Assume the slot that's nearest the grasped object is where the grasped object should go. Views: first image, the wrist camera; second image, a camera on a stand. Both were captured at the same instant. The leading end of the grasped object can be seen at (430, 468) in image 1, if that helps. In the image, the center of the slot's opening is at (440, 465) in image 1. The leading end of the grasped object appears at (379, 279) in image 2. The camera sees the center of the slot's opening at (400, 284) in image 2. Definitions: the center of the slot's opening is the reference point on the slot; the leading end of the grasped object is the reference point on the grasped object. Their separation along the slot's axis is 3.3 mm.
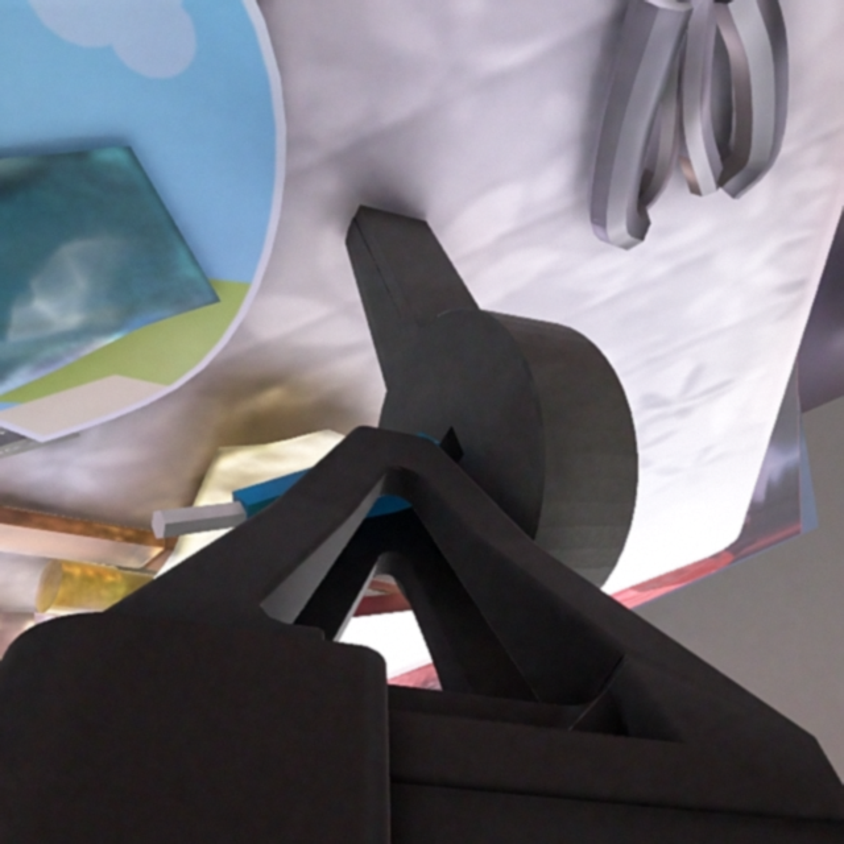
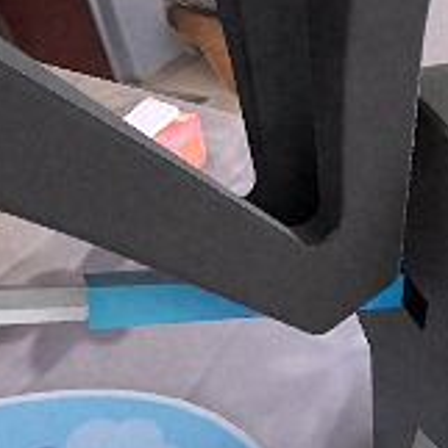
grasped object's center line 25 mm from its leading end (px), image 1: (321, 494)
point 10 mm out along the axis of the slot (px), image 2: (342, 304)
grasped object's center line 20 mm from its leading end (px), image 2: (252, 287)
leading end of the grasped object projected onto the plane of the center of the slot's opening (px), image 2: (398, 272)
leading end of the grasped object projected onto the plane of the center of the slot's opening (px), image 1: (444, 469)

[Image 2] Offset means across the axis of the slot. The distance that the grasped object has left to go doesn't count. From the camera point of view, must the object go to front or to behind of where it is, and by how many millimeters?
To behind, 0.6 mm

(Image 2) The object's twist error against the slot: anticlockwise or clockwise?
The twist error is anticlockwise.

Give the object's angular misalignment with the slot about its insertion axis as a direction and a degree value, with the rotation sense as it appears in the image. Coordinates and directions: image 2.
anticlockwise 27 deg

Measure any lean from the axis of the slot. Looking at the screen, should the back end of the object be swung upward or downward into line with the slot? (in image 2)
downward

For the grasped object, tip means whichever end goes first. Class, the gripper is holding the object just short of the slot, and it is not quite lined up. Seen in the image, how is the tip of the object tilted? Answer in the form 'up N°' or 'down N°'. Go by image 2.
down 13°

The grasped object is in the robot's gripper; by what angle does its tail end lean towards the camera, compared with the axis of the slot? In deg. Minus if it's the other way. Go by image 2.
12

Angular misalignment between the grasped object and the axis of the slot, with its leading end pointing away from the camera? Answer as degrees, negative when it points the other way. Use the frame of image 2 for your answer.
12

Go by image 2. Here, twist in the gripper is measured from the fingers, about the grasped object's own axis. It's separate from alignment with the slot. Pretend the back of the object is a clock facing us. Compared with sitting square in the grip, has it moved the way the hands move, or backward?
It has moved backward, 12°.

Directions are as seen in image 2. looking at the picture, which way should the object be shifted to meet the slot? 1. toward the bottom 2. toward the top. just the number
1
